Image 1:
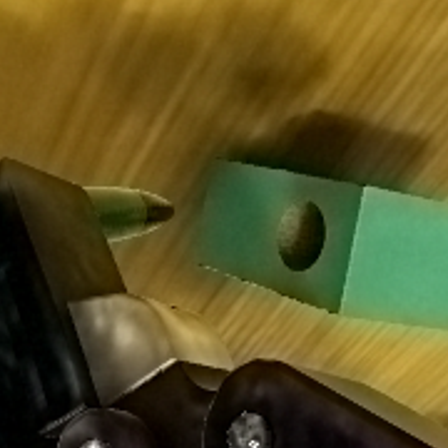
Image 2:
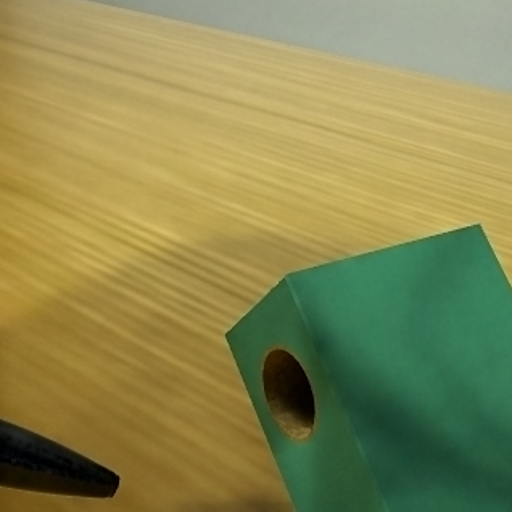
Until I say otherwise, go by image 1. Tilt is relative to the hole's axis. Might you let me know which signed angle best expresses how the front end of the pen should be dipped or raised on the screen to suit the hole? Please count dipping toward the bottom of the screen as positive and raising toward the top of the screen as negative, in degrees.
+5°
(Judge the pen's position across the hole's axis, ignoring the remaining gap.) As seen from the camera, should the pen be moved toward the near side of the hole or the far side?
near
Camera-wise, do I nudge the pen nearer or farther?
nearer
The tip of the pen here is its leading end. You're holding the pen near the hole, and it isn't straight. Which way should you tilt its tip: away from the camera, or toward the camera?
toward
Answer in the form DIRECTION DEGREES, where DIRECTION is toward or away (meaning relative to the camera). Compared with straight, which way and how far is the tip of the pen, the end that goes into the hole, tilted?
away 36
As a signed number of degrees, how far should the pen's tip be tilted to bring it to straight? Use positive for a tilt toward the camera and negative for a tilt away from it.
+36°
